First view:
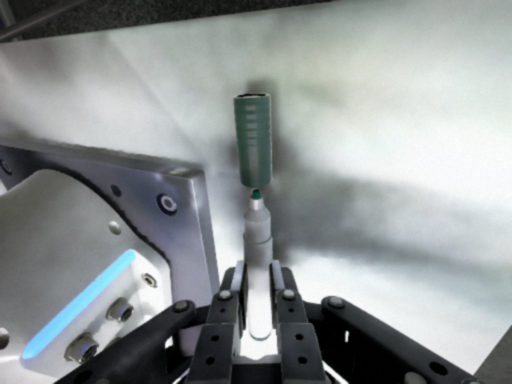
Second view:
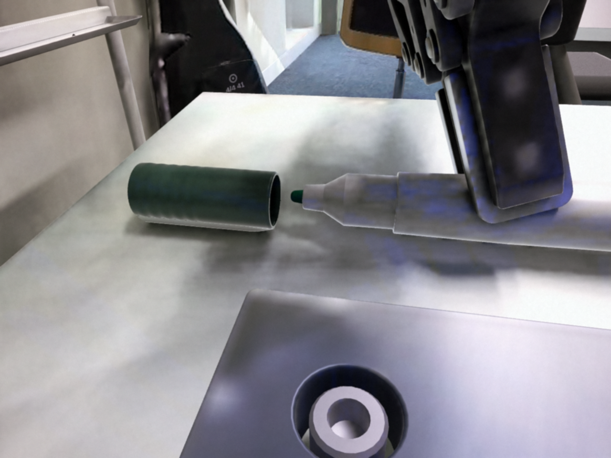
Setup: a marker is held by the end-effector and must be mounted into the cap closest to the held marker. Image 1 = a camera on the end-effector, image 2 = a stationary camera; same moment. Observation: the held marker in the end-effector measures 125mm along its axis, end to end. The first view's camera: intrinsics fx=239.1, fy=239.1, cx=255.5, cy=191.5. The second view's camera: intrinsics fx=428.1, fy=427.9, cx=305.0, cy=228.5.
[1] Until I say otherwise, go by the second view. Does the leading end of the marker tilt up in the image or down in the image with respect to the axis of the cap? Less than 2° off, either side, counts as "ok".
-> ok
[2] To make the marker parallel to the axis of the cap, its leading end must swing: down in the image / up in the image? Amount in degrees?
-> 1° up
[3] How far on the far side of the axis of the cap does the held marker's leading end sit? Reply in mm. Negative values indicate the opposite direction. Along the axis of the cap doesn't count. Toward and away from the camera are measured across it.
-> -0.4
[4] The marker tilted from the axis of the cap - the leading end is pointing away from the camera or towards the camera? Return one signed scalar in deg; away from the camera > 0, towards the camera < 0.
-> 1
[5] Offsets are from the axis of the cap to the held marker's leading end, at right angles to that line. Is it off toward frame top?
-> Yes
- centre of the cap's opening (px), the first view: (256, 180)
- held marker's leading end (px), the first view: (256, 189)
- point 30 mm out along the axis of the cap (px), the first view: (258, 226)
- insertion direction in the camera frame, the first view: [-0.05, -0.87, -0.48]
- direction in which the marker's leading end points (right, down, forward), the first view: [-0.02, -0.88, -0.47]
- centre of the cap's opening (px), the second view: (275, 200)
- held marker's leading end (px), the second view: (290, 196)
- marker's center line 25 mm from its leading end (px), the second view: (377, 201)
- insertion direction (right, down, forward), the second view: [-0.99, -0.09, 0.13]
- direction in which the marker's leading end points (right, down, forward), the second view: [-0.98, -0.08, 0.16]
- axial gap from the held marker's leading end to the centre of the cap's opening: 4.6 mm
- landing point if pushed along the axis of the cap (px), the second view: (275, 194)
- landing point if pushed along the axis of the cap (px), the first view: (255, 182)
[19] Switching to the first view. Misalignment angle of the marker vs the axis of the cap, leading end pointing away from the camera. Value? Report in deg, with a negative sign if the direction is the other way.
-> 1
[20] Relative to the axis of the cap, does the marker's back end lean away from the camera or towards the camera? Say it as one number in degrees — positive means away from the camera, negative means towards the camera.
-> -1
